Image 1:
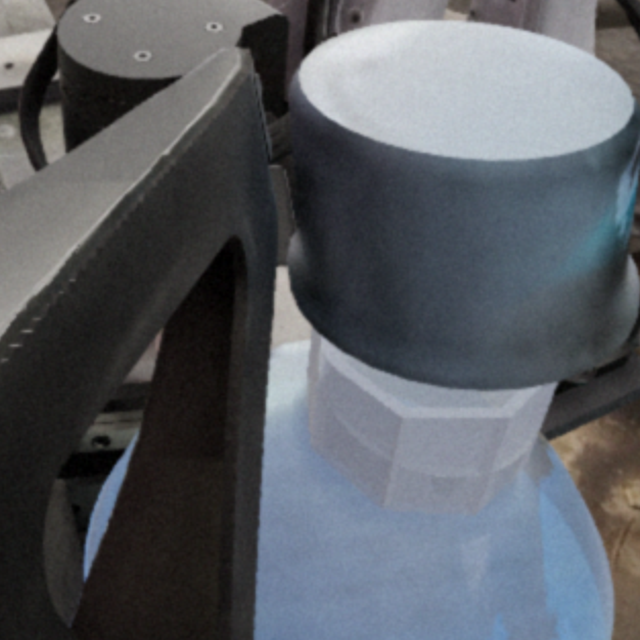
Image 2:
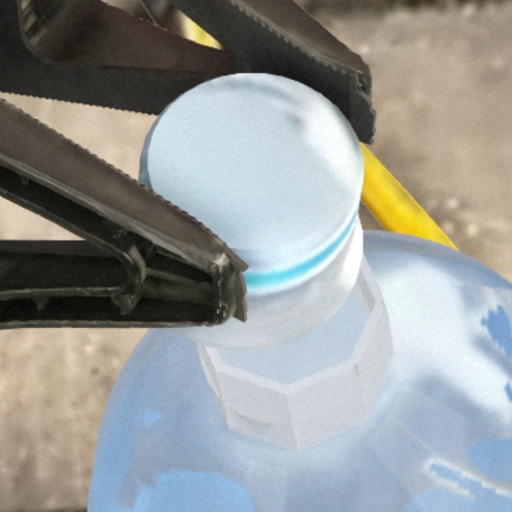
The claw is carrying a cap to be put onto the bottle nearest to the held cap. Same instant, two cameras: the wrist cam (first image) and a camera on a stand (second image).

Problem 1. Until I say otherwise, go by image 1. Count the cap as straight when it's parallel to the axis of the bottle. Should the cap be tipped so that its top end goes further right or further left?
right

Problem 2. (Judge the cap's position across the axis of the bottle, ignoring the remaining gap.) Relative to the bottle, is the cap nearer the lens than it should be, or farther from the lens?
Nearer

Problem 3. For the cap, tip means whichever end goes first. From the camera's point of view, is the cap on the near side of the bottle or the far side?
The near side.

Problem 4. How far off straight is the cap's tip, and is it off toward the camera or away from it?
6°, toward the camera

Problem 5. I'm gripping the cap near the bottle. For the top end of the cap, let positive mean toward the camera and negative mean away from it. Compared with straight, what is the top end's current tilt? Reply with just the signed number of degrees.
-6
